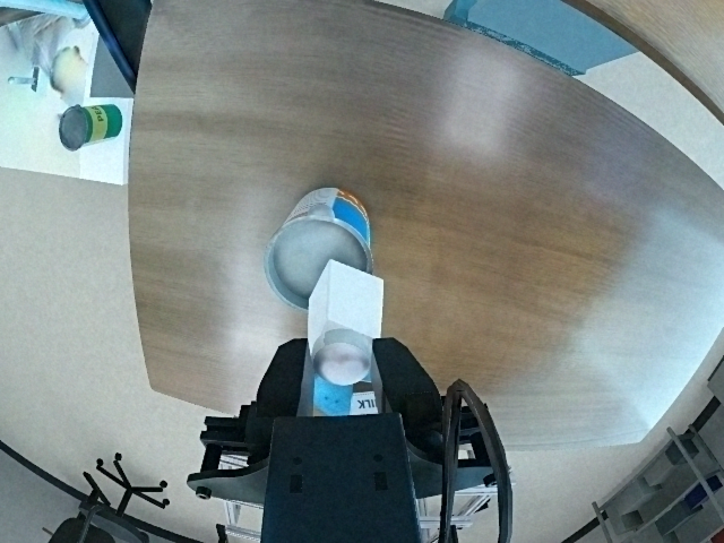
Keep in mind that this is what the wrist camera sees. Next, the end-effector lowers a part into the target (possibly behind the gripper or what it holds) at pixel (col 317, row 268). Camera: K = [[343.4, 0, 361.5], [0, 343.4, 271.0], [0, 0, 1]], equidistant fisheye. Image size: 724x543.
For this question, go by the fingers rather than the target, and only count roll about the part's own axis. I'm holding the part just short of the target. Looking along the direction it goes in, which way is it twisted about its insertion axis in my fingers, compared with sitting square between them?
Clockwise

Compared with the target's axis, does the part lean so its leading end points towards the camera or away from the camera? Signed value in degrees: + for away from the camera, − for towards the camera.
+0.6

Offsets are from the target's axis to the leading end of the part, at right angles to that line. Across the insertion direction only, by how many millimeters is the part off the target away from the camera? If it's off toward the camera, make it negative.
+10.5 mm

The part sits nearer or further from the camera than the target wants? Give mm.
Further, 10.5 mm.

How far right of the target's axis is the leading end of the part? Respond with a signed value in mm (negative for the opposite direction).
+19.6

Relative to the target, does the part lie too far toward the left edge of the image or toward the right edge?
It lies too far toward the right edge.
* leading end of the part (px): (346, 290)
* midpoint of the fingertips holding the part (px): (341, 353)
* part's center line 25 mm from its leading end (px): (344, 311)
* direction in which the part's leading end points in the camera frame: [0.00, -0.42, 0.91]
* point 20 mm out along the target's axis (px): (313, 283)
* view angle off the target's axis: 26.1°
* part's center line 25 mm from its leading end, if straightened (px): (344, 312)
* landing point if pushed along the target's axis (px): (346, 289)
